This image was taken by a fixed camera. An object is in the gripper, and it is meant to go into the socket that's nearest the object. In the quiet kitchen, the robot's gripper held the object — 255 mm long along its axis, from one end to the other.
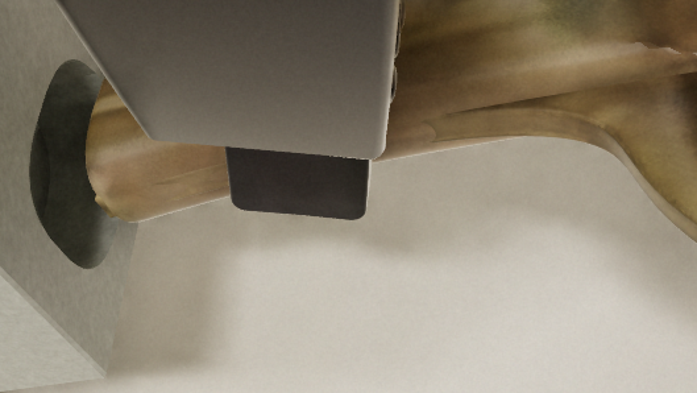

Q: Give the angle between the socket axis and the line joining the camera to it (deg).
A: 60

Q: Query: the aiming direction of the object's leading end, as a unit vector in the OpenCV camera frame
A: [-0.91, 0.12, 0.41]

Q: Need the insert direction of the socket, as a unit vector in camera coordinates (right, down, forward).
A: [-0.93, 0.15, 0.34]

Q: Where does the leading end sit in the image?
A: [121, 138]

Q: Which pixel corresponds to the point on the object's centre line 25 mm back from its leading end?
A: [244, 112]

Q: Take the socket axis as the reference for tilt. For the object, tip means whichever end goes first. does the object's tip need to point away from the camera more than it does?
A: no

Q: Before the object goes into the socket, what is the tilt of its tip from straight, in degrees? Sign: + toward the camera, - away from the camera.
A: -4°

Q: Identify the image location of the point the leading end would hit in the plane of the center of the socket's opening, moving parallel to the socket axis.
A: [106, 142]

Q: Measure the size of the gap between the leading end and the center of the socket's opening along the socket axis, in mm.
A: 3.2

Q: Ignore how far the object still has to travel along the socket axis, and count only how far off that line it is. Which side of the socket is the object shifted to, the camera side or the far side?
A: The far side, 9.6 mm.

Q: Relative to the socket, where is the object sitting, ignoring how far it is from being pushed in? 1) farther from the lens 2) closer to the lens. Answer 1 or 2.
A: 1

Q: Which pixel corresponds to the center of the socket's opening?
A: [83, 162]
